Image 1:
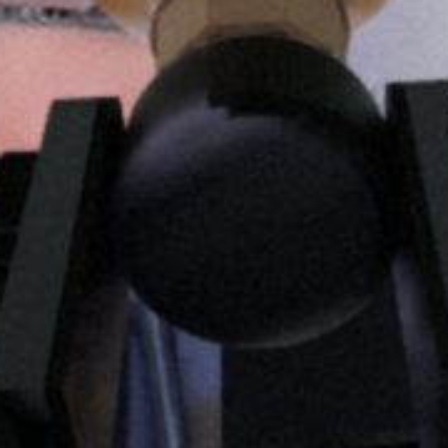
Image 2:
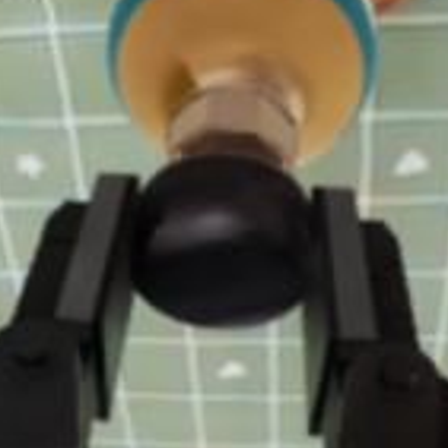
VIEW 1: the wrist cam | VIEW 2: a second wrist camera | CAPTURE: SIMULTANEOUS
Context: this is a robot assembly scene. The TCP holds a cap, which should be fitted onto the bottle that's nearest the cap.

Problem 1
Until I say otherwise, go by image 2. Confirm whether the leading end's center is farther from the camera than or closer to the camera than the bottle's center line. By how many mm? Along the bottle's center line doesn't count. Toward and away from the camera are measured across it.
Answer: 0 mm

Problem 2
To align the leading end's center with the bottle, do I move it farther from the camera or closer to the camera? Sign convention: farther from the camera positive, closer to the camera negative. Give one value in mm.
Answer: 0

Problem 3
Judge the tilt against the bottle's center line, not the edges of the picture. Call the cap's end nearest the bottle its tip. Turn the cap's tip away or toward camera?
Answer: away

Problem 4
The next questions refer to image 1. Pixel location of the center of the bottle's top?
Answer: x=252, y=99

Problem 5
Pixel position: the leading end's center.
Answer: x=255, y=144

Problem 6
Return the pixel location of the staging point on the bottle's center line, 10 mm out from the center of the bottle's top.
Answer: x=254, y=159

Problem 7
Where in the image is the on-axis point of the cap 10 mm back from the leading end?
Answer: x=256, y=193

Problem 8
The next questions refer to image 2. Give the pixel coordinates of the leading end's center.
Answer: x=225, y=204

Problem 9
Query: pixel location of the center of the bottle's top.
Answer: x=229, y=178

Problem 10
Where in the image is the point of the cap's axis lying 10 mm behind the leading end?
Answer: x=221, y=249

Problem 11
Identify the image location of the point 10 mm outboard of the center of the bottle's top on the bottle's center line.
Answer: x=226, y=210

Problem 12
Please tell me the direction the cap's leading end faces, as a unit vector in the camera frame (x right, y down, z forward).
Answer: [0.10, -0.68, 0.73]

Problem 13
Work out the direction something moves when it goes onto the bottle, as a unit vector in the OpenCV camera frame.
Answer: [0.11, -0.50, 0.86]

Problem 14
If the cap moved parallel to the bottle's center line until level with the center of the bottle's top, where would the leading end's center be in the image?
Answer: x=228, y=179

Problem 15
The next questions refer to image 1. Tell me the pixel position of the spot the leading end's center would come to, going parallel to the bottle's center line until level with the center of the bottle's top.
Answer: x=254, y=97

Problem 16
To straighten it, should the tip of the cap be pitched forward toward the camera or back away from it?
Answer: The tip should be pitched forward toward the camera.
